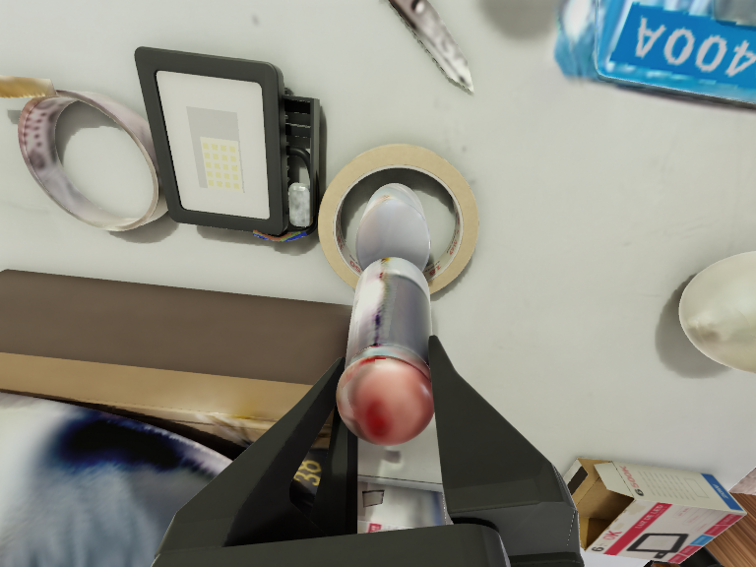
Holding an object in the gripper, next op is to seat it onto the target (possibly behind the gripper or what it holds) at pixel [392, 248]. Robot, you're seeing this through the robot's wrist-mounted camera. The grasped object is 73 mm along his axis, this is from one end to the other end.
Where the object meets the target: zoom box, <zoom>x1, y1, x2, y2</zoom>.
<zoom>140, 100, 540, 500</zoom>
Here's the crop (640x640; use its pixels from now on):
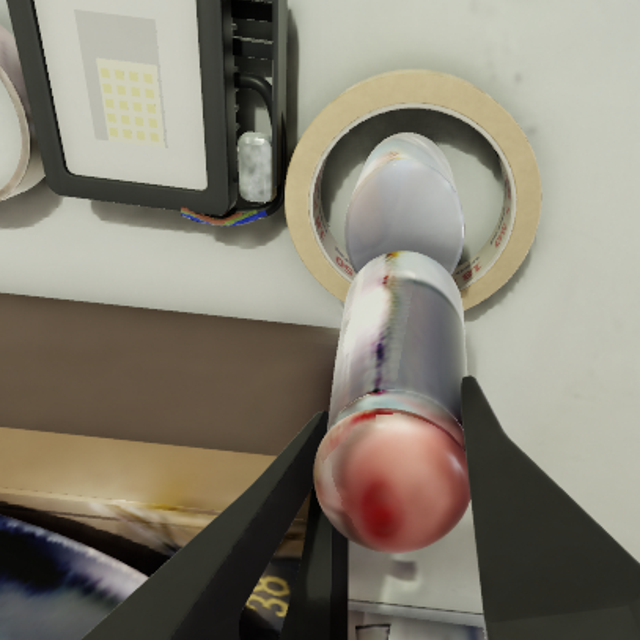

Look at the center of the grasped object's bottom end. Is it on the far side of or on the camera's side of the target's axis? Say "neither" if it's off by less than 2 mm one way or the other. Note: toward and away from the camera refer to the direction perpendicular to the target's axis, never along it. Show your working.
Leading end at (403, 316), target at (403, 237)
Gap along the axis ≈ 5.7 mm
Pushed straight on, it lands at (403, 307)
Its miss has a component of 70.0 px away from the camera
Scale that way ≈ 2.68 px/mm
Offset = 70.0 / 2.68 = 26.1 mm
Final answer: Far side

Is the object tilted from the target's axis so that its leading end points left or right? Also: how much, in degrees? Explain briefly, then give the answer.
Leading end at (403, 316)
50 mm back along its center line: (398, 430)
If it were straight, that would be at (400, 421)
The difference has a component of 1.1 px left
At about 4.0 px/mm, that's 1.1 / 4.0 = 0.3 mm
Its tail end leans asin(0.3 / 50) = 0° that way
Final answer: 0°

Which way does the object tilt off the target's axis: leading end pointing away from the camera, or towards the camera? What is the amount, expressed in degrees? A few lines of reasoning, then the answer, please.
If it were straight, the object would be seen about 31° from end-on
It's seen about 35° from end-on
Its tail end leans 35 - 31 = 4° away from the camera, so its leading end points towards the camera
Final answer: 4° towards
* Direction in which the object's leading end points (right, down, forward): [0.06, -0.54, 0.84]
